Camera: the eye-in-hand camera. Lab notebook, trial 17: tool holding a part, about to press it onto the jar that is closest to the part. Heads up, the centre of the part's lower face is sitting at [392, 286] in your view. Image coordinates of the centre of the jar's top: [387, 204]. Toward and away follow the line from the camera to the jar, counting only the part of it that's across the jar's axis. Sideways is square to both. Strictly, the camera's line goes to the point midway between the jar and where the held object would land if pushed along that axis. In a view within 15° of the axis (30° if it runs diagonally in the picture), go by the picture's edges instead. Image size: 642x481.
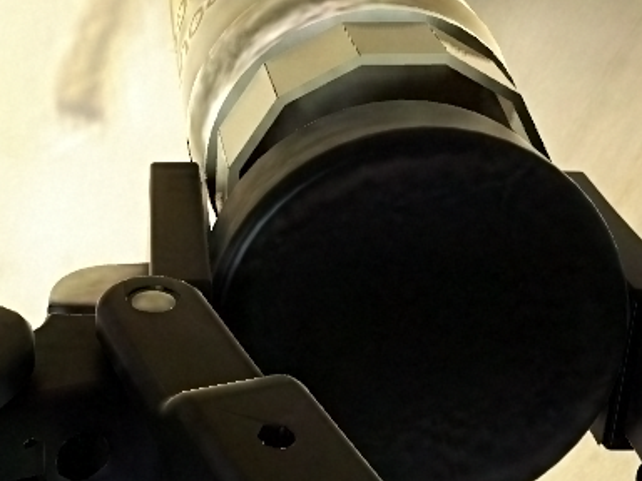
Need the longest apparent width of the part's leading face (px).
389 px
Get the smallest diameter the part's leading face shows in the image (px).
357 px
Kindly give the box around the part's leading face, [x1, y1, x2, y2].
[199, 97, 584, 461]
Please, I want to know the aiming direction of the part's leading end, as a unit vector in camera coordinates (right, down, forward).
[-0.03, -0.22, 0.97]
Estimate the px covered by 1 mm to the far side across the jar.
6.6
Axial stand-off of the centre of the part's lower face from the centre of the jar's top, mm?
7 mm
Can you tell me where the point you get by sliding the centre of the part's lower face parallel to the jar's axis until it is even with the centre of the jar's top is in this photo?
[379, 255]
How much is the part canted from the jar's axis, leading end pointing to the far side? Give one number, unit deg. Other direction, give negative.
12
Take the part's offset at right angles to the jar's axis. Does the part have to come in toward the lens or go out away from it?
in
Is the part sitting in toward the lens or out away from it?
out
